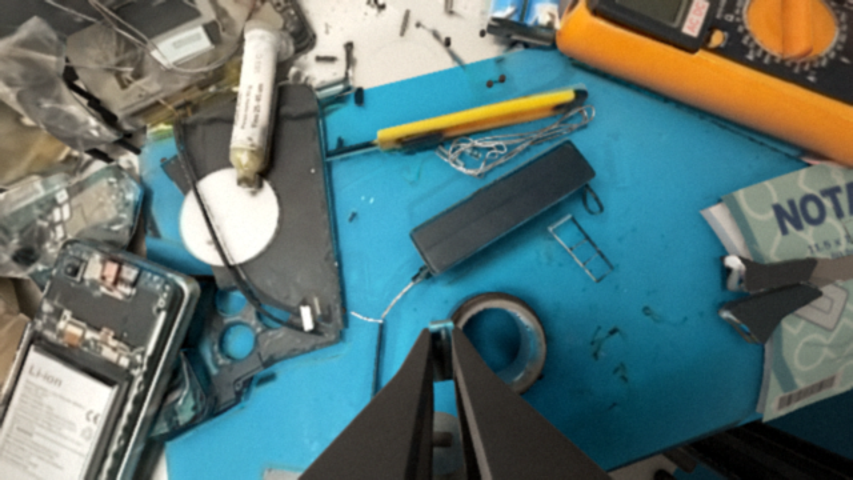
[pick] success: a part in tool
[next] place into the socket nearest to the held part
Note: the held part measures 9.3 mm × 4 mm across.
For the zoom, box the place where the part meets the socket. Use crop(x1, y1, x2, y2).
crop(320, 280, 520, 480)
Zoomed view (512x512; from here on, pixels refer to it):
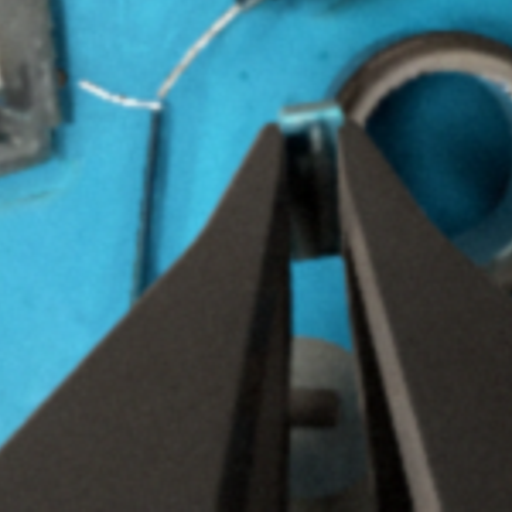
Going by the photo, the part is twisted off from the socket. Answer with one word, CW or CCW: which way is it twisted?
CCW
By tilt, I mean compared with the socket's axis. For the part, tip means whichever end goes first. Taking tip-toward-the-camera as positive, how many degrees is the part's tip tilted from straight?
-11.8 degrees
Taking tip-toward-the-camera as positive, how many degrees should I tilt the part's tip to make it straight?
11.8 degrees
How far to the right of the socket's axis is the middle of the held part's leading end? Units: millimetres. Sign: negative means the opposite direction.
2.2
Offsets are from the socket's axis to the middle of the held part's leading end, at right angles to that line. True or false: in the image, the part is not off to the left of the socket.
True
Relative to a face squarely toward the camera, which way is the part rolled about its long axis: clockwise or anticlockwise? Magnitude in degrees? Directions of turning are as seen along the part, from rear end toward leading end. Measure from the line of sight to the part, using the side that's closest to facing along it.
7.3 degrees anticlockwise
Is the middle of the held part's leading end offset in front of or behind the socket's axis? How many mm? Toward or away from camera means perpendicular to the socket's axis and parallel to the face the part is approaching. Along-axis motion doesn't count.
16.0 mm behind
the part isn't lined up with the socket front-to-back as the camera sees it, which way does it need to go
forward, toward the camera
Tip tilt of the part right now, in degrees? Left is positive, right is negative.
-3.2°
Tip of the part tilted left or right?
Right
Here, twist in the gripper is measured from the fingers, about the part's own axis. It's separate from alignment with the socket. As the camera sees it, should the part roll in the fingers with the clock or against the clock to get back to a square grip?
with the clock
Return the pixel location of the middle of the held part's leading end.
(317, 250)
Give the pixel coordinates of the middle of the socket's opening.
(300, 407)
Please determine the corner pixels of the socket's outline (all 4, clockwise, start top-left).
(261, 388), (337, 389), (341, 427), (260, 426)
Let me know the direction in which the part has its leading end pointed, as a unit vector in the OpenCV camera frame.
[0.06, 0.91, 0.41]
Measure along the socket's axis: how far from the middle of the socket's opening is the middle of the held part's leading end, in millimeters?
13.3 mm
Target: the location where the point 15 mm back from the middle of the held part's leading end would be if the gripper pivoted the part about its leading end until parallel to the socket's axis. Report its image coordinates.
(319, 168)
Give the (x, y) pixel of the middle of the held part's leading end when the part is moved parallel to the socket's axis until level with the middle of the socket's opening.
(316, 320)
